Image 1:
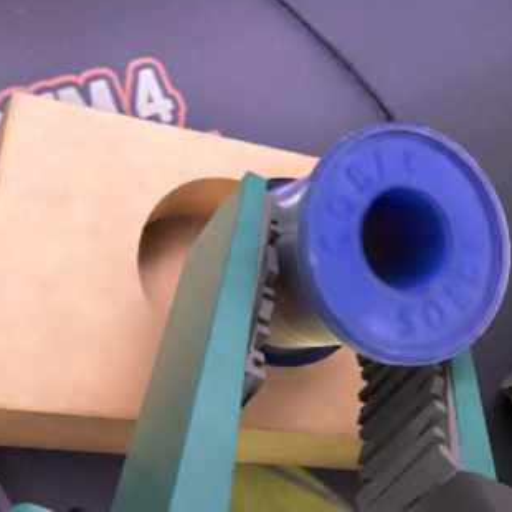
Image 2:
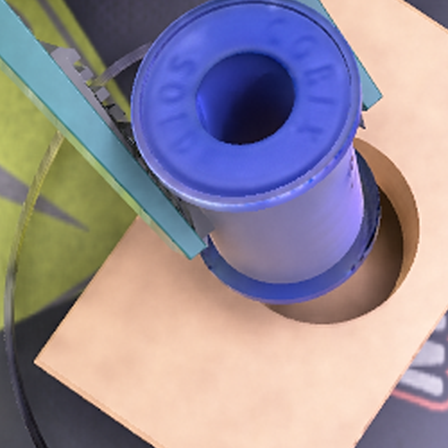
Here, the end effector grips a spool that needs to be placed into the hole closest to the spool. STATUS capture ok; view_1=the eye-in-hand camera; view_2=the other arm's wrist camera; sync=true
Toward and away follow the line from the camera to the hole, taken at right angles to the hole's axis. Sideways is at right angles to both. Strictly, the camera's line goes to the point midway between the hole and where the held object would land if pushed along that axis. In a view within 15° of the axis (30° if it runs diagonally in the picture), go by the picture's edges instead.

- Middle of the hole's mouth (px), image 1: (229, 264)
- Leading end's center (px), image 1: (285, 271)
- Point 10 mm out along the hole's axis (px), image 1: (247, 248)
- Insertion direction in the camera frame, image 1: [-0.47, 0.54, 0.70]
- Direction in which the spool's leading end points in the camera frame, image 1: [-0.44, 0.33, 0.84]
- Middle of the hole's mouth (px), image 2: (321, 226)
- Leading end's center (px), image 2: (285, 213)
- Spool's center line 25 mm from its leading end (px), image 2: (268, 165)
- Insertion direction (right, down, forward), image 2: [0.00, 0.11, 0.99]
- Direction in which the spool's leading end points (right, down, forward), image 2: [0.19, 0.27, 0.94]
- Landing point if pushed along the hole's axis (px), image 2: (280, 230)
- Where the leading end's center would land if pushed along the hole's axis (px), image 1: (252, 297)
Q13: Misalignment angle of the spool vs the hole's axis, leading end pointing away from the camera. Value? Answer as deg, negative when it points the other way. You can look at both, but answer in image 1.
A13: 11
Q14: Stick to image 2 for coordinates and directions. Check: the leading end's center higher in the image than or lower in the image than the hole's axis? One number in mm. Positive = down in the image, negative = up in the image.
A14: 0.9
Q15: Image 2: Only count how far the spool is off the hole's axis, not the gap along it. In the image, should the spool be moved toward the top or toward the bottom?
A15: Top
